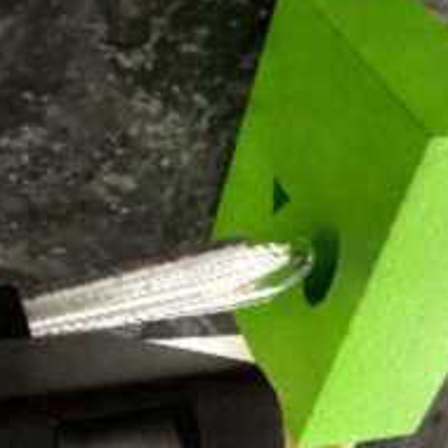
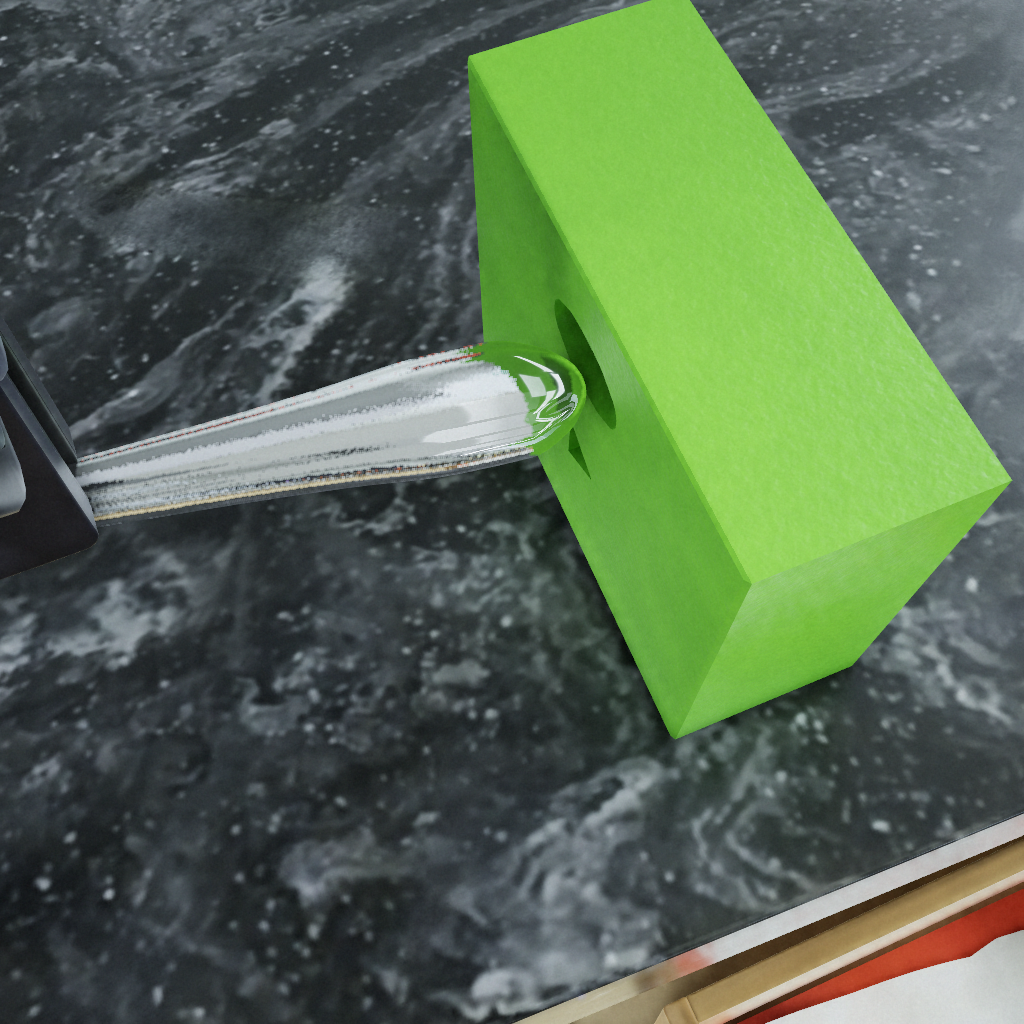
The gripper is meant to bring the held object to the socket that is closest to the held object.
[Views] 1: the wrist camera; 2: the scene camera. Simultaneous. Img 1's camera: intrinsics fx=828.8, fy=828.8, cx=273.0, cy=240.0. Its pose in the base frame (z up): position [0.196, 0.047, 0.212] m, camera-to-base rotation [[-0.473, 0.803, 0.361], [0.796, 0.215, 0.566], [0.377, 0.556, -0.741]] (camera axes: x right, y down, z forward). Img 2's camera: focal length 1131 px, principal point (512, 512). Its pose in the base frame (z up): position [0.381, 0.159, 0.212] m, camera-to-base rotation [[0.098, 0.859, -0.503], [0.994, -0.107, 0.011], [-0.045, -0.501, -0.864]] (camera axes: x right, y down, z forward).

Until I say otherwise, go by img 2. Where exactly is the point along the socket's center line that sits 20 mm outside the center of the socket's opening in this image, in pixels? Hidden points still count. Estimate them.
(468, 404)

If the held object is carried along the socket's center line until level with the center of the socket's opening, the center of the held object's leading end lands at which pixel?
(585, 381)

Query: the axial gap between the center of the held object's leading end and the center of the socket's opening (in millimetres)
1

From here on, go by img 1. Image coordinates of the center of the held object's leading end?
(311, 257)

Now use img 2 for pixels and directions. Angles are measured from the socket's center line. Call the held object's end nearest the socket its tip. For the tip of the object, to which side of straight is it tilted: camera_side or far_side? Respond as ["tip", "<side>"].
["tip", "far_side"]

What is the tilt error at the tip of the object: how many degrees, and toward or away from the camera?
9° away from the camera

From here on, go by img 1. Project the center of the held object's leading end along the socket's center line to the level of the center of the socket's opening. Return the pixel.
(313, 257)

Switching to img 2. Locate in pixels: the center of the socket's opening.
(584, 363)

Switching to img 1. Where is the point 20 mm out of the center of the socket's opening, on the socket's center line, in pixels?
(247, 269)

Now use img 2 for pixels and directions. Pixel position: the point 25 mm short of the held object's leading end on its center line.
(438, 416)

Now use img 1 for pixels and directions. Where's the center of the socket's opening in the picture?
(320, 266)

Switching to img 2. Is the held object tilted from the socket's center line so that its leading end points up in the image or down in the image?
Down

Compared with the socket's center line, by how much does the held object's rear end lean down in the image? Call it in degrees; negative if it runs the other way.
-6

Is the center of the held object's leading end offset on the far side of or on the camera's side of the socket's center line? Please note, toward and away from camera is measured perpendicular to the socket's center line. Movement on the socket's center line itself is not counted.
Far side

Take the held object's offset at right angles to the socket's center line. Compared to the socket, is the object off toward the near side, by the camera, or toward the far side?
Toward the far side, 3 mm.

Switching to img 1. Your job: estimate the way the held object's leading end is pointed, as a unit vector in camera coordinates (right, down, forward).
[0.81, -0.13, 0.57]

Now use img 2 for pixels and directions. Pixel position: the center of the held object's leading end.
(582, 382)

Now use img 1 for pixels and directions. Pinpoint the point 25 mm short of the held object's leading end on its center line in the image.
(228, 272)
